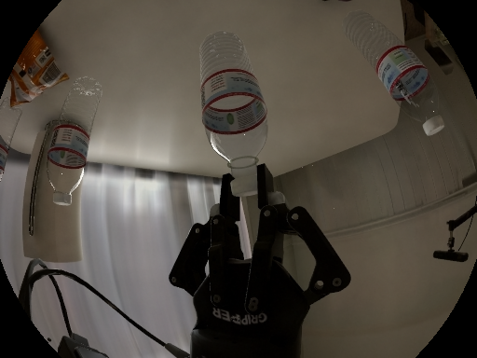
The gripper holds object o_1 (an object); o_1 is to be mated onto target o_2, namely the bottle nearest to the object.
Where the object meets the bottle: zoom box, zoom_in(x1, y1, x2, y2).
zoom_in(200, 120, 300, 220)
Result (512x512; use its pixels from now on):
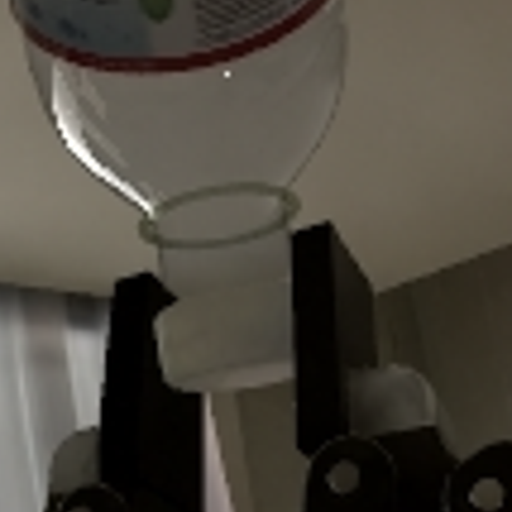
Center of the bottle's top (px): (229, 277)
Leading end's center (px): (238, 308)
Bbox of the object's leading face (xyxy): [154, 282, 321, 330]
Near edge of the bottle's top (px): (226, 256)
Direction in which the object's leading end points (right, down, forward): [-0.15, -0.96, 0.25]
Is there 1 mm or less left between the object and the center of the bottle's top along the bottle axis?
No
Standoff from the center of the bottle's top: 4.6 mm
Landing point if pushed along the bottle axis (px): (233, 282)
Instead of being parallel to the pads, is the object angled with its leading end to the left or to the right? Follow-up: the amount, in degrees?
0°
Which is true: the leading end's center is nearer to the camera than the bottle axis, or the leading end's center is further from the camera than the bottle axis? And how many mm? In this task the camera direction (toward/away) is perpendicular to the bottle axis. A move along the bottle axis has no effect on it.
Can't tell exactly from this view: probably between 5.0 mm nearer and 7.0 mm further. I'd look again from closer, or from another side.
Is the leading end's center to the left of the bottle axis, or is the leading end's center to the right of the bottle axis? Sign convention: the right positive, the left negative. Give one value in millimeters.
0.5
